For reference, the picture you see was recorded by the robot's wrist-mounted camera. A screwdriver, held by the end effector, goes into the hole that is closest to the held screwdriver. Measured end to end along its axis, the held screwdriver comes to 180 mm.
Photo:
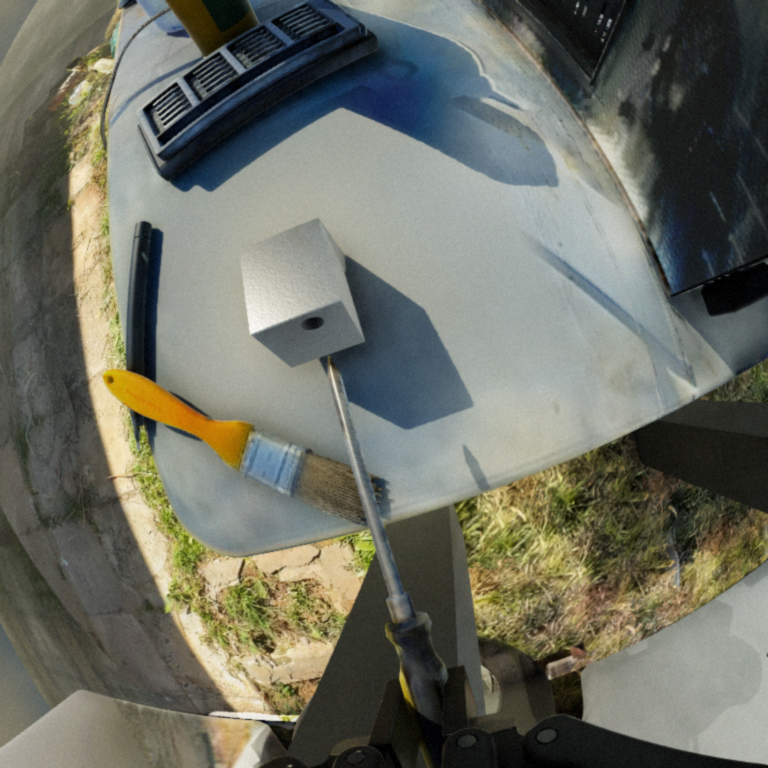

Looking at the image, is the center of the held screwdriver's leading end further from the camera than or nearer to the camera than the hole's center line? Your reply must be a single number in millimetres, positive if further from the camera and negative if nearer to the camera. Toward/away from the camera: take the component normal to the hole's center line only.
-2.9

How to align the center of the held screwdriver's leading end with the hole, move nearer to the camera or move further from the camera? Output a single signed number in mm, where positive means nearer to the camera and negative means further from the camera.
-2.9
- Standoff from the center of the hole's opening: 16.3 mm
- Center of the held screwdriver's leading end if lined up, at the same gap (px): [321, 362]
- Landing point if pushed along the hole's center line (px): [319, 317]
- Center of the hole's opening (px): [312, 323]
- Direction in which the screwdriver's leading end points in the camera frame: [-0.27, -0.92, 0.30]
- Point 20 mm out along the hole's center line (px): [324, 371]
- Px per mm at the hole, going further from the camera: 1.3
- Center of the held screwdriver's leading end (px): [329, 356]
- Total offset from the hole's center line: 4.3 mm
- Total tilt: 1°
